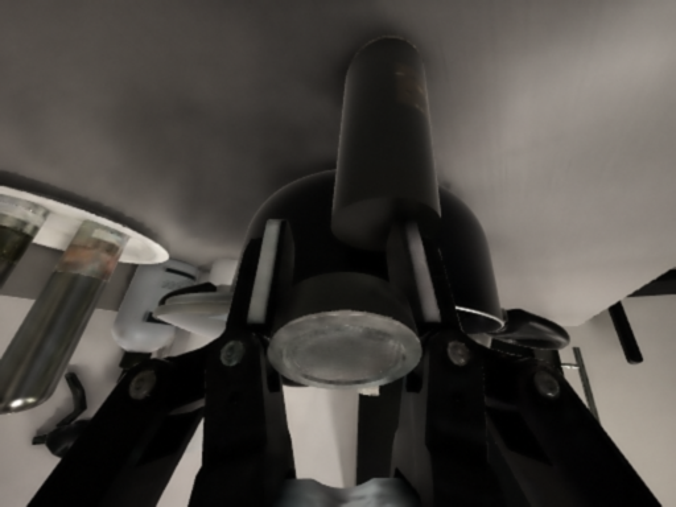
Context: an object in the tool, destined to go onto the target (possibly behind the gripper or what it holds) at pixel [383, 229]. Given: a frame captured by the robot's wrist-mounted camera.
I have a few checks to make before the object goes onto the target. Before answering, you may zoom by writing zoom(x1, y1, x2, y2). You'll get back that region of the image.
zoom(190, 130, 490, 430)
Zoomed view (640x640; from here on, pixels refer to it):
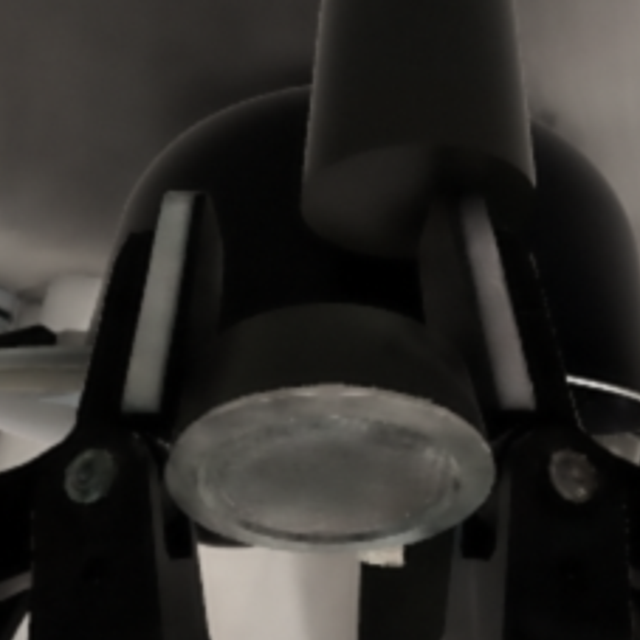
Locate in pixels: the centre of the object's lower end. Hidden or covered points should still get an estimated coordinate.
[326, 403]
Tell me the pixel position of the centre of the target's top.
[412, 213]
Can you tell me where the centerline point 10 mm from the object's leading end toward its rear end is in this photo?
[327, 468]
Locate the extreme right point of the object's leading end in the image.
[469, 400]
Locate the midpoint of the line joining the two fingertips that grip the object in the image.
[324, 214]
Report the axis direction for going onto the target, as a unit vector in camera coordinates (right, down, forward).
[0.08, -0.92, 0.39]
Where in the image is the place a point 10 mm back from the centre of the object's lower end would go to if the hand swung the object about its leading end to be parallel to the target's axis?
[321, 477]
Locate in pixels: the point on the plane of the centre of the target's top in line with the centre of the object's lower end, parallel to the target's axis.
[342, 197]
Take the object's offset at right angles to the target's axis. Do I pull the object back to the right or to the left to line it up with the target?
right
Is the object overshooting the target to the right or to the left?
left
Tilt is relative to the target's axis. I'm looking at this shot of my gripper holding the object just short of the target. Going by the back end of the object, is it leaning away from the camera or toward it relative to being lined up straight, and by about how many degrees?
Toward the camera, 27°
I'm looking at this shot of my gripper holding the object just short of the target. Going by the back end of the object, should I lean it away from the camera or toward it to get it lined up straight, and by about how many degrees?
Away from the camera, 27°
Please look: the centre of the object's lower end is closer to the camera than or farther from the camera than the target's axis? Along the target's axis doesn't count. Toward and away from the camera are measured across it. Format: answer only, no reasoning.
Closer
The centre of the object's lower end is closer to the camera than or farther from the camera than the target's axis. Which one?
Closer
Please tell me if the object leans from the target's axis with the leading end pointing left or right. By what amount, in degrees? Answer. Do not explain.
6° left
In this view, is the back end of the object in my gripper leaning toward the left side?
No
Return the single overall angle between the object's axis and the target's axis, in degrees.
28
